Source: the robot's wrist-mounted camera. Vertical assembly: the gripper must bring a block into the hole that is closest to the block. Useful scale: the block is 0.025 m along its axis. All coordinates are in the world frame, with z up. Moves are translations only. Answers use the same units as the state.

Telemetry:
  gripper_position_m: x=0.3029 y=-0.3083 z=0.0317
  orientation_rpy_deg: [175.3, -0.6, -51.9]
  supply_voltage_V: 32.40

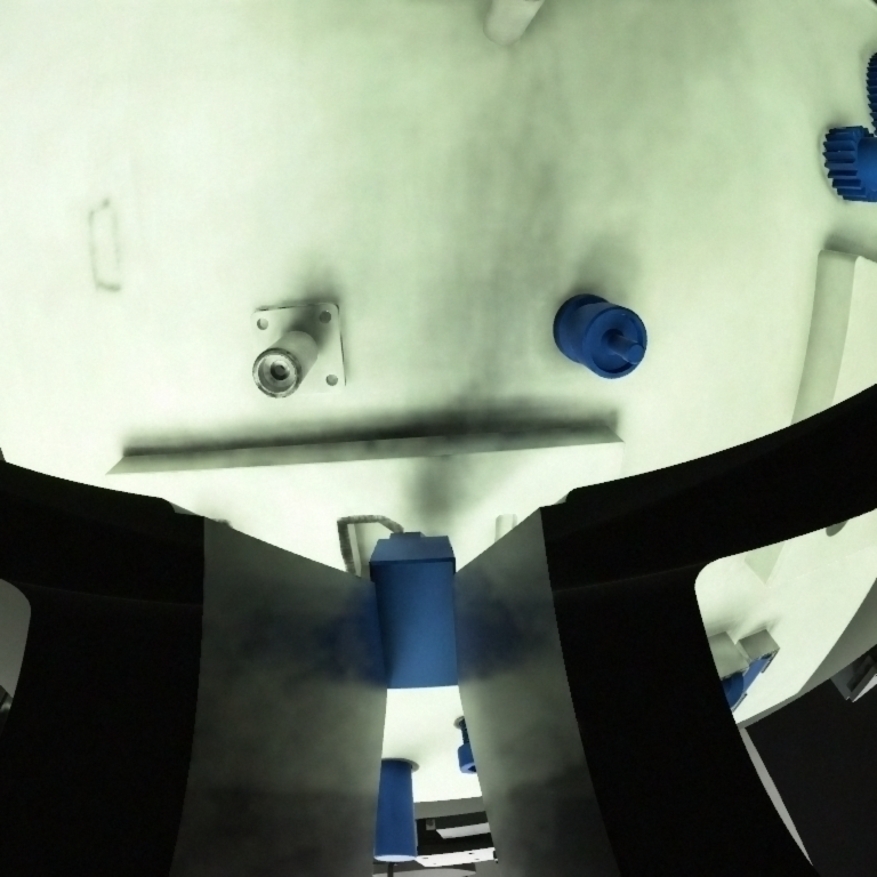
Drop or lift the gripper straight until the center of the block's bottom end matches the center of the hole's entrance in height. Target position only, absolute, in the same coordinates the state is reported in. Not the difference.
x=0.3029 y=-0.3083 z=0.0211

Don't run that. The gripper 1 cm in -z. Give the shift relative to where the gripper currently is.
x=0.0000 y=0.0000 z=-0.0100

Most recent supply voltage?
32.40 V
